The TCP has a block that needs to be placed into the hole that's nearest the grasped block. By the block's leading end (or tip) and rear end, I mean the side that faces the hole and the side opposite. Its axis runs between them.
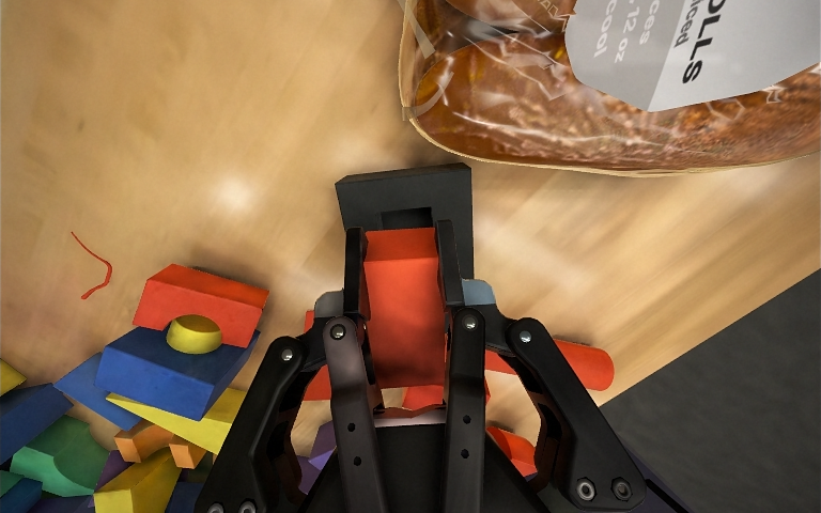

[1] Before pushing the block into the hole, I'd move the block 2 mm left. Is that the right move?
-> No. That move goes the wrong way. Swing the block's rear end 4 deg left, pivoting on its leading end. Twist it 4 deg counterclockwise, as seen from its rear end. Shift the block 2 mm right. Then slide it straight in.

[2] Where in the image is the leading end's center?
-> x=404, y=288

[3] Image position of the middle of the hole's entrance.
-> x=409, y=261

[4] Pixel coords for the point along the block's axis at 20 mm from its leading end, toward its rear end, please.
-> x=405, y=308

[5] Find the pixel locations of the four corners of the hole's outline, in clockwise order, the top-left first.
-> x=375, y=212, x=431, y=206, x=439, y=303, x=391, y=307

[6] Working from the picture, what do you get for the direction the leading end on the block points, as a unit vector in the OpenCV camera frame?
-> [-0.05, -0.43, 0.90]

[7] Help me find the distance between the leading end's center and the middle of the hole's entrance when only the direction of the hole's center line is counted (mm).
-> 39

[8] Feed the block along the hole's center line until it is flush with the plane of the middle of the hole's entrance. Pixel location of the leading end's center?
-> x=406, y=261

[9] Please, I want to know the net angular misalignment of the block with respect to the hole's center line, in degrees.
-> 4
